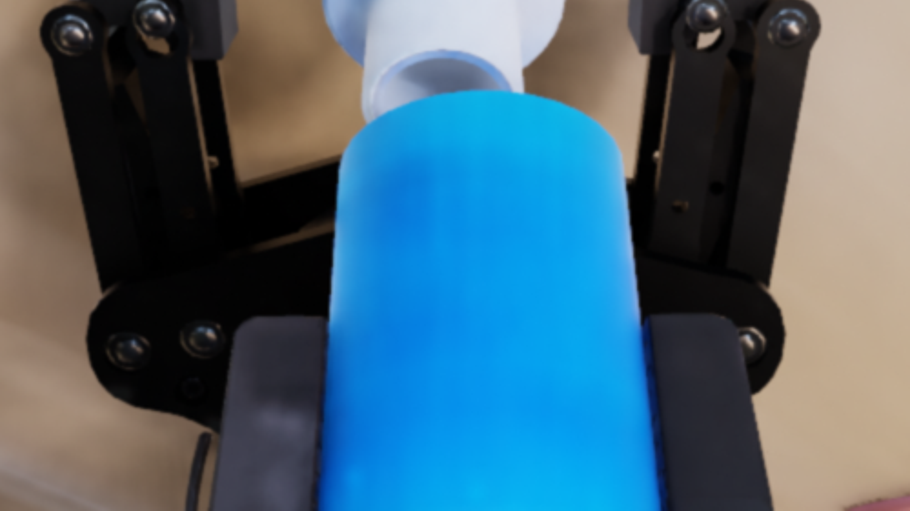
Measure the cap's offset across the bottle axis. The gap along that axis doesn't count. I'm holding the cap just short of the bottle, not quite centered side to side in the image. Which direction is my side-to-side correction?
Leftward.

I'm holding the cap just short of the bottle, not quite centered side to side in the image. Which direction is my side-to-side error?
Rightward.

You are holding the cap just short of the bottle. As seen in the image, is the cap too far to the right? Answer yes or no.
Yes

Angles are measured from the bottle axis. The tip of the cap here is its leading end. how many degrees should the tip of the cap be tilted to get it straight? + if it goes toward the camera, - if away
-10.4°
